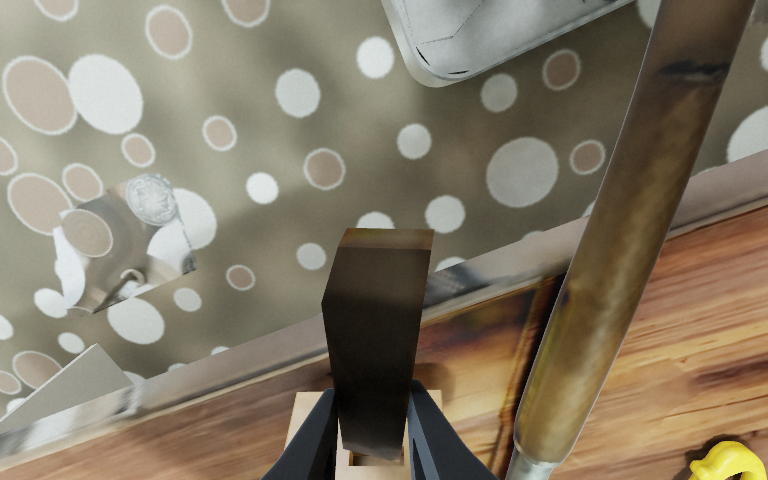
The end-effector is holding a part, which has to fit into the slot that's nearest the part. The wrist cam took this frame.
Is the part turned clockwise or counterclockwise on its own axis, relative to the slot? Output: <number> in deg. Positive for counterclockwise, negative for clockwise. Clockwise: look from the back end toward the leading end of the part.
-10
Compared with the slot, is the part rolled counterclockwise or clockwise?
clockwise
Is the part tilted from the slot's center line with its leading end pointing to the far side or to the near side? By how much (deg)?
2° to the far side
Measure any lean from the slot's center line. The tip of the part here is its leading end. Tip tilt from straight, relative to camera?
2° away from the camera.
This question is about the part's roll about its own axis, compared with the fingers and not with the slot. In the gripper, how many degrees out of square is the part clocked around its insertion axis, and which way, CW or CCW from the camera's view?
13° CW
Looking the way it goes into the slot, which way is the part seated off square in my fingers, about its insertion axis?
Clockwise
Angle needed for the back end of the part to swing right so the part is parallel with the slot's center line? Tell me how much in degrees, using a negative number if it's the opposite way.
-5
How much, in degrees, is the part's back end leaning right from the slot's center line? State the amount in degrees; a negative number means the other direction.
5
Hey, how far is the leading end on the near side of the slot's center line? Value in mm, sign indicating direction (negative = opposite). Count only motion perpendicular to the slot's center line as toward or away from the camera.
3.2
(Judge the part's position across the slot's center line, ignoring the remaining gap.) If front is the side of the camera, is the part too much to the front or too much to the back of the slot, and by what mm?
Too much to the front, 3.2 mm.
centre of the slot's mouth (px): (376, 455)
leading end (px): (373, 447)
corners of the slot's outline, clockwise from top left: (350, 446), (403, 445), (404, 465), (348, 466)
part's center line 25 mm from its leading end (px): (373, 415)
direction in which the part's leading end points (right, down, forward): [-0.02, 0.78, 0.63]
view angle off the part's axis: 20°
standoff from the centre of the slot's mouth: 16.9 mm
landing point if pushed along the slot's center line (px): (377, 464)
